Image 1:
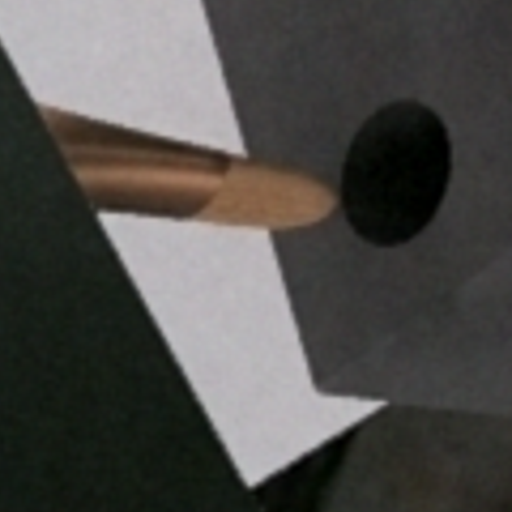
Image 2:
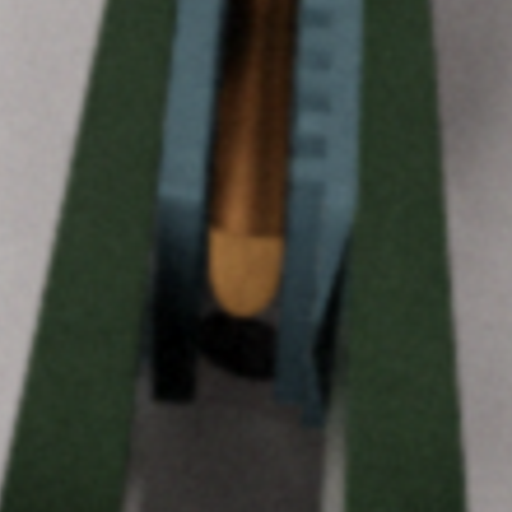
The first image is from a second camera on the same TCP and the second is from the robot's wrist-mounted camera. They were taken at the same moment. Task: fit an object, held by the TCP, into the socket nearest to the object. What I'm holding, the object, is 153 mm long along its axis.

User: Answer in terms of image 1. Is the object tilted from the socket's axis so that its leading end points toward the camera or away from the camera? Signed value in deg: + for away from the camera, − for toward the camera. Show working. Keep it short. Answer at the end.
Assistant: Leading end at (331,208)
10 mm back along its center line: (181,182)
If it were straight, that would be at (206,184)
The difference has a component of 29.6 px away from the camera
At about 11.44 px/mm, that's 29.6 / 11.44 = 2.6 mm
Its tail end leans asin(2.6 / 10) = 15° that way, so its leading end points toward the camera
So: -15
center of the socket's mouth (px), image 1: (395,173)
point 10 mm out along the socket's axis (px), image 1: (275,148)
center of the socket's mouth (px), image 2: (244,345)
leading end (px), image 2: (241,316)
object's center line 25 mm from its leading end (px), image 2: (263,52)
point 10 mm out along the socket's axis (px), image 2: (276,259)
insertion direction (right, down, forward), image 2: [-0.26, 0.79, 0.56]
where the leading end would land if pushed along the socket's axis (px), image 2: (226,358)
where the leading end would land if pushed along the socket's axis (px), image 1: (389,218)
